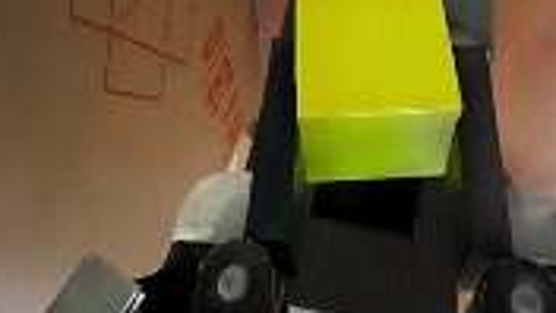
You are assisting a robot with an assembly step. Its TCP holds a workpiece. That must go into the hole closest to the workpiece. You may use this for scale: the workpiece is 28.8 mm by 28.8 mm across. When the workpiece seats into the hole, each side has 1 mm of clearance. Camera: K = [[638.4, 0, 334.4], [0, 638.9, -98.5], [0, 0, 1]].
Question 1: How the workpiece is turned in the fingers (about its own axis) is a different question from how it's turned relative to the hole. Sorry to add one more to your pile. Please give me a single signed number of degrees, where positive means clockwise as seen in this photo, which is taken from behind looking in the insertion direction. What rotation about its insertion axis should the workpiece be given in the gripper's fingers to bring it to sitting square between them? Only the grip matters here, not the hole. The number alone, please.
6
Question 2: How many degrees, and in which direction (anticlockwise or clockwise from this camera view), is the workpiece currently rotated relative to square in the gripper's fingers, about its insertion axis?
6°, anticlockwise
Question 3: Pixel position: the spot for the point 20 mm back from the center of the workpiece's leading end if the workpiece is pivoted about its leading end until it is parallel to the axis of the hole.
(371, 75)
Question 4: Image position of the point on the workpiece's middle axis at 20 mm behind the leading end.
(371, 67)
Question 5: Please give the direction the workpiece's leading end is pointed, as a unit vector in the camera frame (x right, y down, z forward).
[0.02, 0.69, 0.72]
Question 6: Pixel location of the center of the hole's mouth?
(367, 166)
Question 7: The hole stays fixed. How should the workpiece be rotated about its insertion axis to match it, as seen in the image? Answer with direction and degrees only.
clockwise 13 degrees
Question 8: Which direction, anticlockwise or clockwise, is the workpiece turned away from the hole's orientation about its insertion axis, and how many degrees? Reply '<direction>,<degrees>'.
anticlockwise,13
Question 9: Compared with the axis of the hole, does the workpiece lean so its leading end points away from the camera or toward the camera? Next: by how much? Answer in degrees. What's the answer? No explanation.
Toward, 5°
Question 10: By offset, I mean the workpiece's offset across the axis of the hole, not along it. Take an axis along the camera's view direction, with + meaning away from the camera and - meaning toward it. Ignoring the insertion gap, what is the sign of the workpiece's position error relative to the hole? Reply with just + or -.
-
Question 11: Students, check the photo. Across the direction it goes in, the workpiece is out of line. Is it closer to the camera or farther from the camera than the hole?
Closer
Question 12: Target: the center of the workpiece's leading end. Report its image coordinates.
(369, 113)
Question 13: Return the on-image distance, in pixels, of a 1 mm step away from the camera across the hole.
3.7
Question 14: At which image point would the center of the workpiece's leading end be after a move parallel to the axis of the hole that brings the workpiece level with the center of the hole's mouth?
(366, 176)
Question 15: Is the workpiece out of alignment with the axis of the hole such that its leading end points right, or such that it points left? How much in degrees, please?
0°
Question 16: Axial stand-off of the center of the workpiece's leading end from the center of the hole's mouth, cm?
Hard to tell from this far: about 3.70 to 5.70 cm. A closer look would help.
